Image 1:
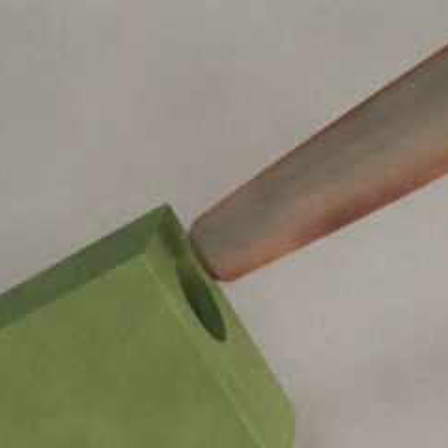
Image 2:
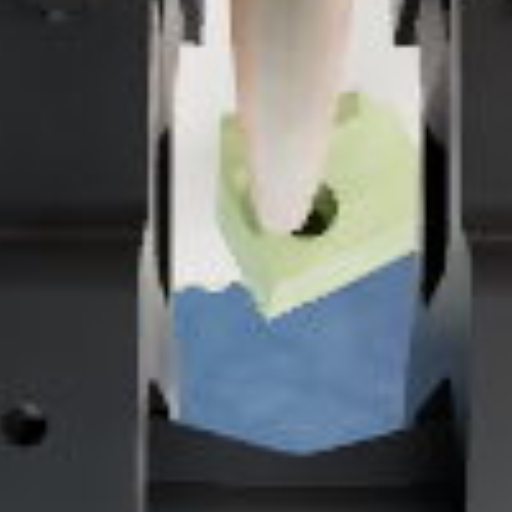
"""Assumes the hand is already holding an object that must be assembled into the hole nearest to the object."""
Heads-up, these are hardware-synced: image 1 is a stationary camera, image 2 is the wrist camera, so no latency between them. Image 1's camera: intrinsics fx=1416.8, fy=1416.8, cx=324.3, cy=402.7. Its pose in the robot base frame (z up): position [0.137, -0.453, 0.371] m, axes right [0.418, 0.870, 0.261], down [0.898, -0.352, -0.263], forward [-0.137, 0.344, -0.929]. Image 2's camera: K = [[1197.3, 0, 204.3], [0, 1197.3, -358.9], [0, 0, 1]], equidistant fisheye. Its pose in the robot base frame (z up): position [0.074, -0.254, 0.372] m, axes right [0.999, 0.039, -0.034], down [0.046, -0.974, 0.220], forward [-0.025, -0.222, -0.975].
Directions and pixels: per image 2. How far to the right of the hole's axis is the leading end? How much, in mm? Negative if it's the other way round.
-3.7
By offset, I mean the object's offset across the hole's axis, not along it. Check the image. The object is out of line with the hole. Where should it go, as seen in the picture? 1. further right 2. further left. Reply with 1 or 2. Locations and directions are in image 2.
1
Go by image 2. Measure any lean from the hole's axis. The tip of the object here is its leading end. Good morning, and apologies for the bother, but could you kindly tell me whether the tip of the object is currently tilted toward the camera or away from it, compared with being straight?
Toward
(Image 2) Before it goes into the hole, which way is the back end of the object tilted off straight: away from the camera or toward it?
The back end is tilted 2° away from the camera.
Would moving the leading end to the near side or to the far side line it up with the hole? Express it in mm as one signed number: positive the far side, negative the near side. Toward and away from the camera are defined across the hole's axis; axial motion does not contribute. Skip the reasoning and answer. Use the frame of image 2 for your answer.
+3.0
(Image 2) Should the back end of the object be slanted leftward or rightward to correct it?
It should be slanted rightward.
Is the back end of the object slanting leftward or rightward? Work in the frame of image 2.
It slants leftward.
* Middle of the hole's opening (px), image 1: [201, 299]
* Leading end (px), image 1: [202, 257]
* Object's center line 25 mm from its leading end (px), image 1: [369, 158]
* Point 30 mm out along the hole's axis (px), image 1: [403, 191]
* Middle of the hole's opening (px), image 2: [304, 206]
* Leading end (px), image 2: [281, 211]
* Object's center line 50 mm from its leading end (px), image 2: [287, 96]
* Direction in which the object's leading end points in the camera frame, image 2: [0.04, 0.73, 0.68]
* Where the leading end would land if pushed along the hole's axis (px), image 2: [280, 216]
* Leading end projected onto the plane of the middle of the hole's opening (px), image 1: [182, 268]
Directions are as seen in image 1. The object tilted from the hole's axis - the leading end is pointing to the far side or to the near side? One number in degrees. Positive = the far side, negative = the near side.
-4
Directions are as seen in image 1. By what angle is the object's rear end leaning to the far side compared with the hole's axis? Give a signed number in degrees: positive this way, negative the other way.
+4
